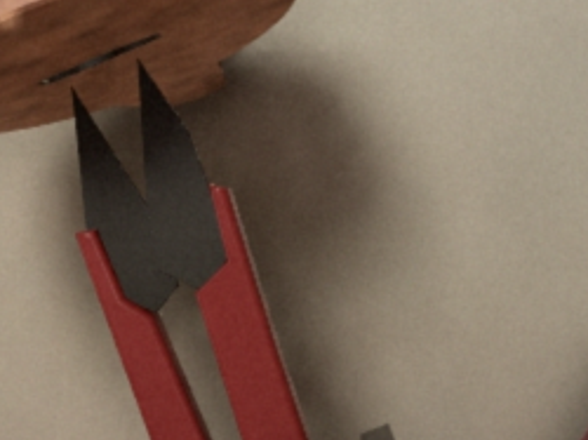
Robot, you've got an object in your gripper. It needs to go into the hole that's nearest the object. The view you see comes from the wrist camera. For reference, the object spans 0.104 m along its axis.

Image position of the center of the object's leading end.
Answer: (104, 72)

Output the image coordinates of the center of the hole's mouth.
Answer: (99, 60)

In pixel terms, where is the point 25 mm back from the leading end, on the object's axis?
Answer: (156, 223)

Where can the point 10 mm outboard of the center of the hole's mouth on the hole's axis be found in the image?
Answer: (118, 119)

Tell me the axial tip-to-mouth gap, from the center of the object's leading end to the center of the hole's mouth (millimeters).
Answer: 2 mm

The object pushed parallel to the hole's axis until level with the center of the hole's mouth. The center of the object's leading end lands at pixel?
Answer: (101, 63)

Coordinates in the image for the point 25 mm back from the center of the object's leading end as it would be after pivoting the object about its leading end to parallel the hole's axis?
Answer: (153, 224)
